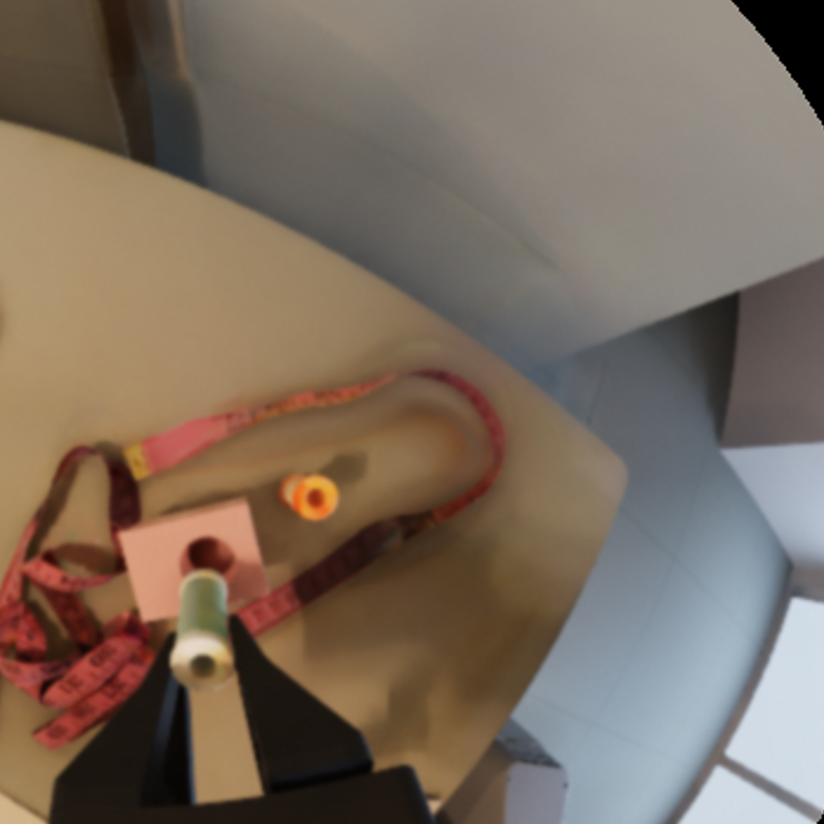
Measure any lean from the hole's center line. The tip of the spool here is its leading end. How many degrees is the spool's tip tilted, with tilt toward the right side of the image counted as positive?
-3°
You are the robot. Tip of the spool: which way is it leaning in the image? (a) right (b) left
b
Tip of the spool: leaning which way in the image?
Left
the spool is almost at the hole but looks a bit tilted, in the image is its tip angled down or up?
its tip is angled up.
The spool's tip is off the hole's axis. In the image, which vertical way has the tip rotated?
Up
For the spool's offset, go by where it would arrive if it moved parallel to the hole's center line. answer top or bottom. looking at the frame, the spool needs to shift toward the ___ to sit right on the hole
top
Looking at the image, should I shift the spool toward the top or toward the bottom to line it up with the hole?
Shift it toward the top of the image.
